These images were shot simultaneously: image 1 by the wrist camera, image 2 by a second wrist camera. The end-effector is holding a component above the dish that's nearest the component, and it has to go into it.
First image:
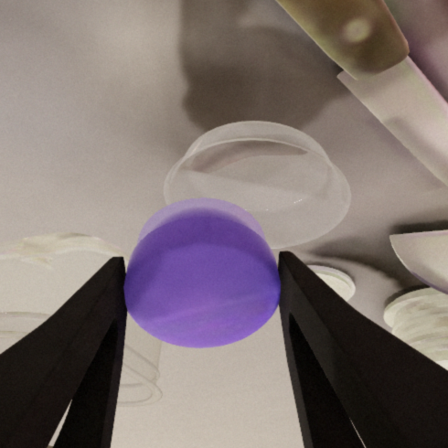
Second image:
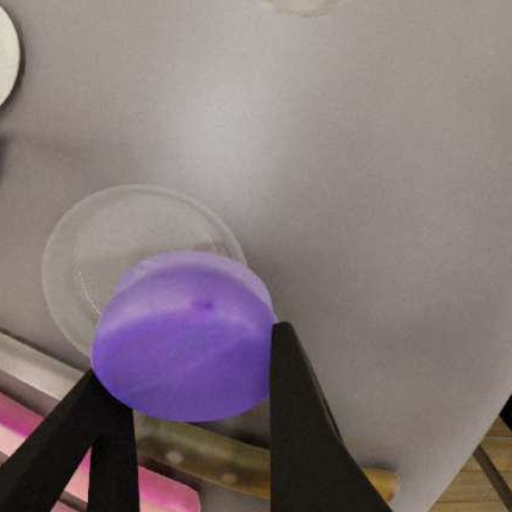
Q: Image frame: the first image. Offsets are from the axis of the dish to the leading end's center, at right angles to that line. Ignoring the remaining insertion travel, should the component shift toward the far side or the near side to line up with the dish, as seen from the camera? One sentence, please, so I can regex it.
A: It should shift toward the far side.

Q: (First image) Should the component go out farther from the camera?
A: Yes

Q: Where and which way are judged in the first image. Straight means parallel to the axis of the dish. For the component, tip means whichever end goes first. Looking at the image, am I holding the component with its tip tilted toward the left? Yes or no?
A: Yes

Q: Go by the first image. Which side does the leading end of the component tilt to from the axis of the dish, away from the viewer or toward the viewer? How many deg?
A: 17° away
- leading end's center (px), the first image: (201, 248)
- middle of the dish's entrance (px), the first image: (254, 200)
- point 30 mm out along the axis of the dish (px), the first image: (252, 289)
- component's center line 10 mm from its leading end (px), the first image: (202, 275)
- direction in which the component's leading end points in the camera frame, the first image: [-0.02, -0.47, 0.88]
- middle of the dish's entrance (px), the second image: (142, 289)
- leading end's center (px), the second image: (191, 312)
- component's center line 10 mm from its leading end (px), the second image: (188, 344)
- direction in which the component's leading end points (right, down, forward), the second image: [0.04, -0.46, 0.89]
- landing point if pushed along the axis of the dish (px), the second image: (196, 279)
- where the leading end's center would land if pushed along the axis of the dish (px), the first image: (208, 192)

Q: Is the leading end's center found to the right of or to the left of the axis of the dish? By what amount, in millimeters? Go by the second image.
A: 14 mm right
